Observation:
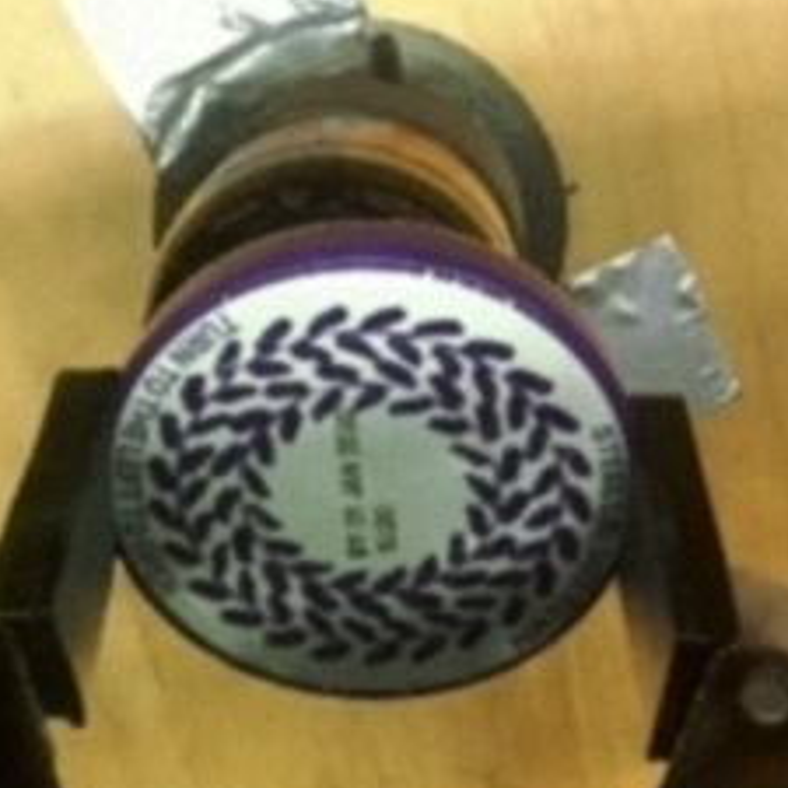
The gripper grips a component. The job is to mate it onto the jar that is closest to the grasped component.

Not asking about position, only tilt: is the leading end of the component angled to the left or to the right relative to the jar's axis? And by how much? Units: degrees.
2° left
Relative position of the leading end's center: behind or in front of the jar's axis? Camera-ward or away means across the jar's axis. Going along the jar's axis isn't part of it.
in front
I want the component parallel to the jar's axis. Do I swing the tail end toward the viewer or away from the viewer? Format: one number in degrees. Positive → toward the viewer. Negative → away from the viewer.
13
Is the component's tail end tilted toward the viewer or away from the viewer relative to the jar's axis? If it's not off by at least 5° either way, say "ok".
away
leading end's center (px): (370, 453)
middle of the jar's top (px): (321, 390)
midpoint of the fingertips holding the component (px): (372, 406)
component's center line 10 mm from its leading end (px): (368, 500)
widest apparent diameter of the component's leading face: 518 px
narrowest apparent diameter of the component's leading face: 430 px
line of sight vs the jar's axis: 19°
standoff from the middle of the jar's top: 41 mm
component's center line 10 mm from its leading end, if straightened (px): (368, 483)
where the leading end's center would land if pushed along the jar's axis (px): (378, 359)
